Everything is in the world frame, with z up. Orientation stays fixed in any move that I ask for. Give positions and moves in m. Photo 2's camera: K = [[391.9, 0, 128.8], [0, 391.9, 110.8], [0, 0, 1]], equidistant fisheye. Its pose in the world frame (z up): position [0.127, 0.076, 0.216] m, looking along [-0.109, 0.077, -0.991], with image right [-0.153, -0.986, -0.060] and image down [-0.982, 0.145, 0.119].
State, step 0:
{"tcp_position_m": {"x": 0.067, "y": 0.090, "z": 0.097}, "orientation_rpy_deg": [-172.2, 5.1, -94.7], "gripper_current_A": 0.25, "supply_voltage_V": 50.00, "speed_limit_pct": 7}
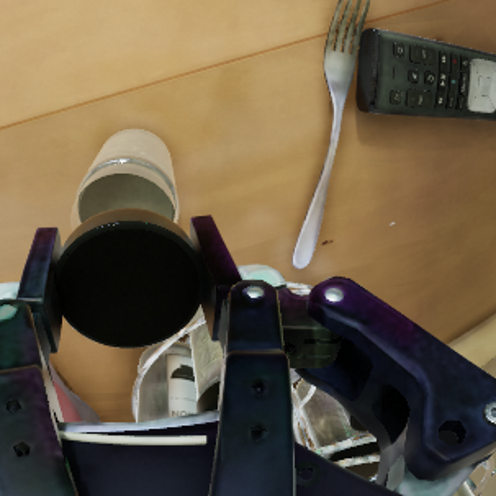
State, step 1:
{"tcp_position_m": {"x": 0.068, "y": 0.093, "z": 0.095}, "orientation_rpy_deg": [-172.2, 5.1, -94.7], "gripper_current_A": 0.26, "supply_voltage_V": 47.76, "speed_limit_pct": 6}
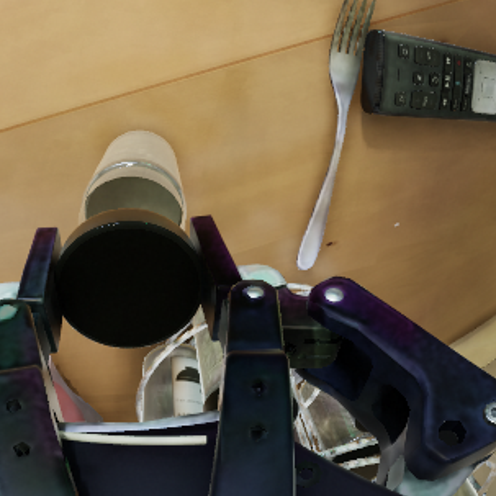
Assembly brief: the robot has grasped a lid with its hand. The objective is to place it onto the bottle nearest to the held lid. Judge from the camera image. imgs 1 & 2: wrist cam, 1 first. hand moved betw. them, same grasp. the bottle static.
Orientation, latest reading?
[-172.2, 5.1, -94.7]

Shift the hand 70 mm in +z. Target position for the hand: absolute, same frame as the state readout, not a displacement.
{"x": 0.068, "y": 0.093, "z": 0.165}
